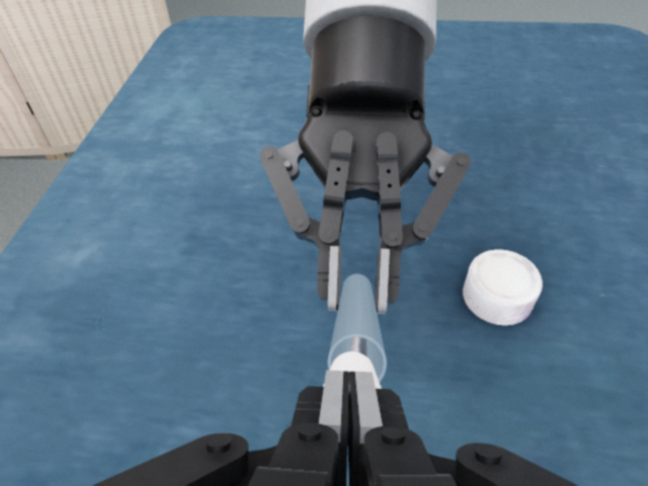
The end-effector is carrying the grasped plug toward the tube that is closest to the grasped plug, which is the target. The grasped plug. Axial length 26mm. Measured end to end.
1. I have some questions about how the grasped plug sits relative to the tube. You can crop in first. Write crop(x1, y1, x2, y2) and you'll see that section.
crop(300, 290, 420, 410)
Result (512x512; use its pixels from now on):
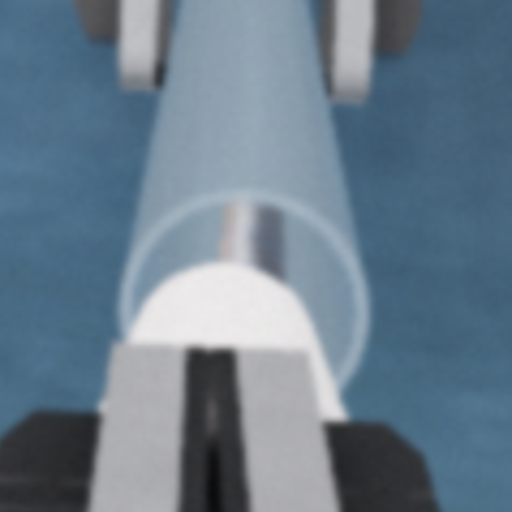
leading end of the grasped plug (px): (223, 347)
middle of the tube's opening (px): (243, 314)
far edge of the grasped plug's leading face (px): (224, 434)
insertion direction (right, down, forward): [0.06, -0.05, 1.00]
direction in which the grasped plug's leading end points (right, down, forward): [0.06, -0.18, 0.98]
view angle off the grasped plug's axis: 25°
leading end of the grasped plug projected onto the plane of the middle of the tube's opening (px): (224, 332)
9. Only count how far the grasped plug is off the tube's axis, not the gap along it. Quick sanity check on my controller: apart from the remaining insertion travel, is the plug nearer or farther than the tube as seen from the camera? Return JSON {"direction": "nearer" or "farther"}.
{"direction": "farther"}
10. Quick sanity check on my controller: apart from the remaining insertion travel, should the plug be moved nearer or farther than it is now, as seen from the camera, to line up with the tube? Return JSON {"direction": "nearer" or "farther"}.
{"direction": "nearer"}
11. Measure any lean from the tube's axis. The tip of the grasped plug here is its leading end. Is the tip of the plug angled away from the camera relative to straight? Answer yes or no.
no
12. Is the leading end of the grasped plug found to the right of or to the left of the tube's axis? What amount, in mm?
1.7 mm left
